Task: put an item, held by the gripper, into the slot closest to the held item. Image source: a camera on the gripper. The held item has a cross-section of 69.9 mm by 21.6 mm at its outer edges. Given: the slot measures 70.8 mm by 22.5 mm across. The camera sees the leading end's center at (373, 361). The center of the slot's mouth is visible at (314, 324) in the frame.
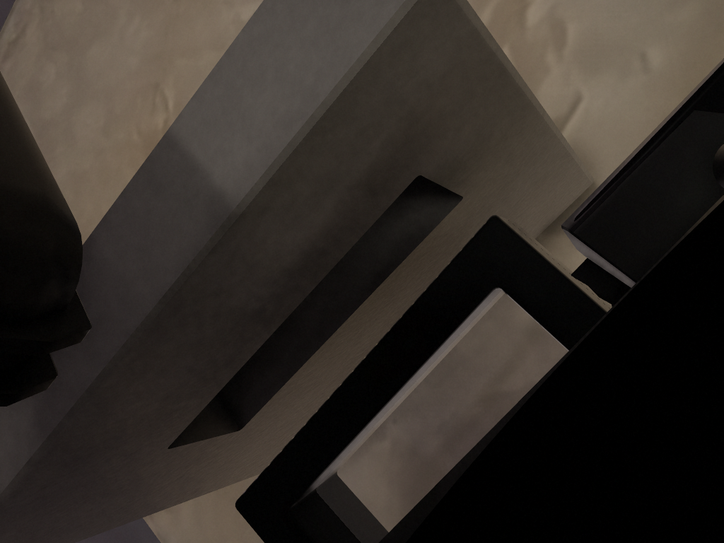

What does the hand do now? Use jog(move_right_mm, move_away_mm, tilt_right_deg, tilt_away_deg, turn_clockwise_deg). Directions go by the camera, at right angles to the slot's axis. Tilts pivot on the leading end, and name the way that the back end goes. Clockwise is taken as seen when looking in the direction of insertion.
jog(-4.4, 0.4, -6, -6, -1)
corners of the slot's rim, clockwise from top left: (418, 174), (464, 197), (240, 430), (165, 449)
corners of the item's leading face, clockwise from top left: (493, 211), (513, 219), (287, 468), (231, 505)
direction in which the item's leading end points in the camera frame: [-0.69, -0.68, 0.25]
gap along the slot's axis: 12.9 mm
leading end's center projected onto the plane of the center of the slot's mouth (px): (332, 309)
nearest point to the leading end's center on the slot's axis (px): (354, 376)
